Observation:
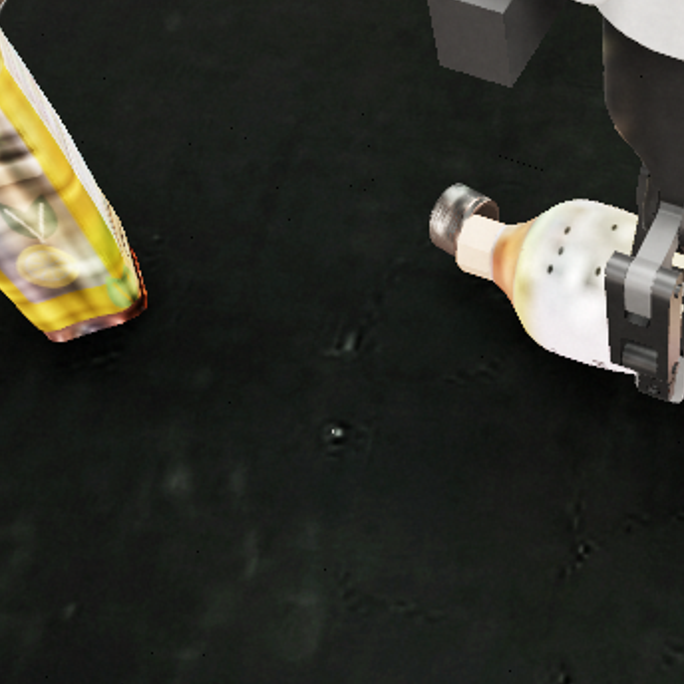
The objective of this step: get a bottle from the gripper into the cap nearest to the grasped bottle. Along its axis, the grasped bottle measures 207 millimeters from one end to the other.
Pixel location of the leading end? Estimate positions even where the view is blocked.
(468, 242)
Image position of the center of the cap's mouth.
(480, 232)
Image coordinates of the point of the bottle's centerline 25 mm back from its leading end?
(518, 259)
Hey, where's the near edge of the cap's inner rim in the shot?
(468, 225)
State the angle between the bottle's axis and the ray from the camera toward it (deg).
67
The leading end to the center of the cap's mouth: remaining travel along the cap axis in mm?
4.8 mm
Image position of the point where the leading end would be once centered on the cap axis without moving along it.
(488, 236)
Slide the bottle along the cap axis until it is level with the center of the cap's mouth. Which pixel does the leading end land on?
(460, 237)
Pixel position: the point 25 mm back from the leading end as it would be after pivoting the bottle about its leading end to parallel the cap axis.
(512, 267)
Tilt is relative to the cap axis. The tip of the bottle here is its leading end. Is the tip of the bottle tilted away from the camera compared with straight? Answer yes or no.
no
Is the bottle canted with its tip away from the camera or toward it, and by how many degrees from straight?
Tip toward the camera, 6°
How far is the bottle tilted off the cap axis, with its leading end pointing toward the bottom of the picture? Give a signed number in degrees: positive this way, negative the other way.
10
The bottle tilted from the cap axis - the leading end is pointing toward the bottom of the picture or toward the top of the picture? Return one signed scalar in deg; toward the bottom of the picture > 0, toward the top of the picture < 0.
10
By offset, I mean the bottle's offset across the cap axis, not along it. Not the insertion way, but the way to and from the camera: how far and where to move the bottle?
14.9 mm farther from the camera
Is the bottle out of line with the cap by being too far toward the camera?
Yes
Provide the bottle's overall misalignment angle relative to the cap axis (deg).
11
